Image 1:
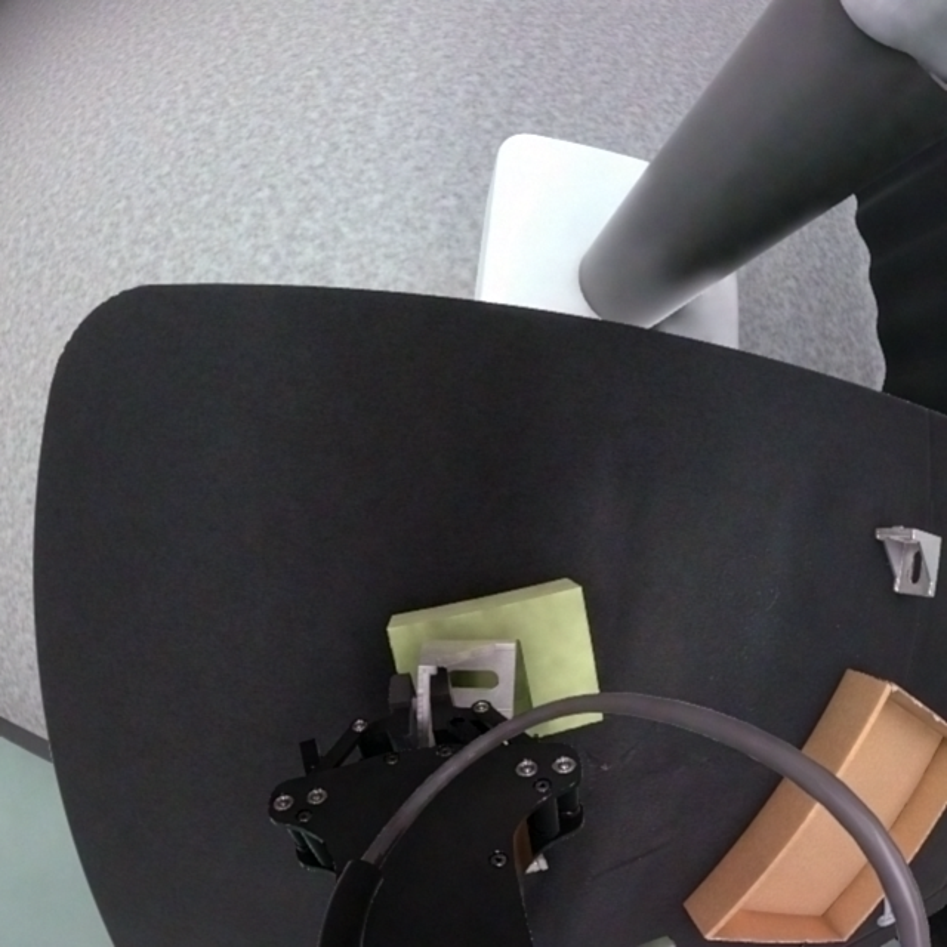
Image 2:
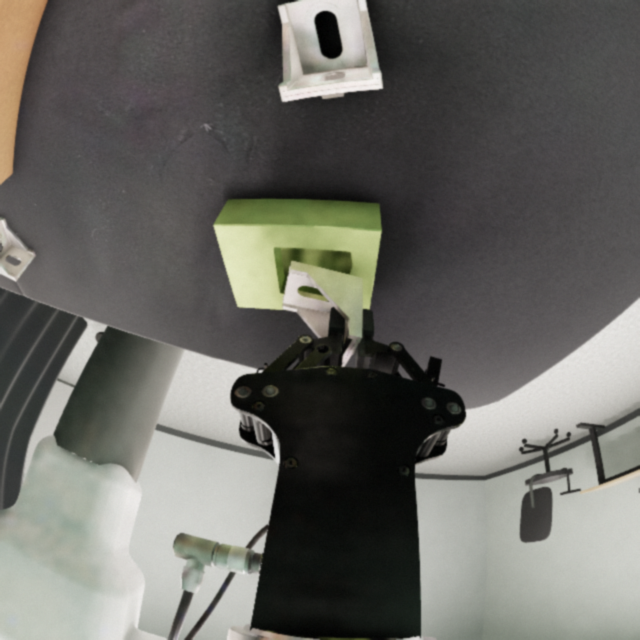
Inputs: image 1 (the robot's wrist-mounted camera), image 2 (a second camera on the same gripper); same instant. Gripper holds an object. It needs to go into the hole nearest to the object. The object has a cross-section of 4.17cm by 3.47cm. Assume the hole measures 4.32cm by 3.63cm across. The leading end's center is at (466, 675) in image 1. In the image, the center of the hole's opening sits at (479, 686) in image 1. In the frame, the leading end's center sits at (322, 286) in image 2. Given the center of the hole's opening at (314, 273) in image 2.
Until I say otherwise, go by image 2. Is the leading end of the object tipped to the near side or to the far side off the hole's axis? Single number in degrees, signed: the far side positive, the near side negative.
-1
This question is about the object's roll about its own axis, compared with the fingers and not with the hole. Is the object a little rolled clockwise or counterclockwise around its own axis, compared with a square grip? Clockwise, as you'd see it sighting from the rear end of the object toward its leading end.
Clockwise
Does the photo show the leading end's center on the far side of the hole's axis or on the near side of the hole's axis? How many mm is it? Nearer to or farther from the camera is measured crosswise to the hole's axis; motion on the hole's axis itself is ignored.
Far side, 7 mm
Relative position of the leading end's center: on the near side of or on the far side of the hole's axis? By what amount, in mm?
Far side, 7 mm
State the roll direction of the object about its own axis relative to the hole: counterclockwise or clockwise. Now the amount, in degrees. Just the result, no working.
Clockwise, 13 degrees
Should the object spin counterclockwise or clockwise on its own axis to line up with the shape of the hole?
Counterclockwise
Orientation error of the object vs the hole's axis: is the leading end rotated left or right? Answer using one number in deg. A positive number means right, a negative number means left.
0
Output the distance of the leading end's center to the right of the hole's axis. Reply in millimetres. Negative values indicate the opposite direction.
+5
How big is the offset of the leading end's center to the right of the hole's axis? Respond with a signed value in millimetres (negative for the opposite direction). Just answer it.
+5
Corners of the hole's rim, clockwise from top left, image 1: (422, 659), (519, 638), (534, 710), (440, 730)
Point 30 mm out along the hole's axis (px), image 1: (485, 714)
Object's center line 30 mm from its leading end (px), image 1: (470, 700)
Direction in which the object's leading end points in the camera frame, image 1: [-0.06, 0.08, 1.00]
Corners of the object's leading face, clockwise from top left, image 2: (292, 275), (354, 289), (350, 297), (290, 284)
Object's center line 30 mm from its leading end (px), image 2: (316, 329)
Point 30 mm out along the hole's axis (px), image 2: (308, 315)
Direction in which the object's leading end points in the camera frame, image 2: [0.10, -0.80, 0.59]
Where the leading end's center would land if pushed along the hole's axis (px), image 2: (322, 283)
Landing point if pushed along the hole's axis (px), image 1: (466, 673)
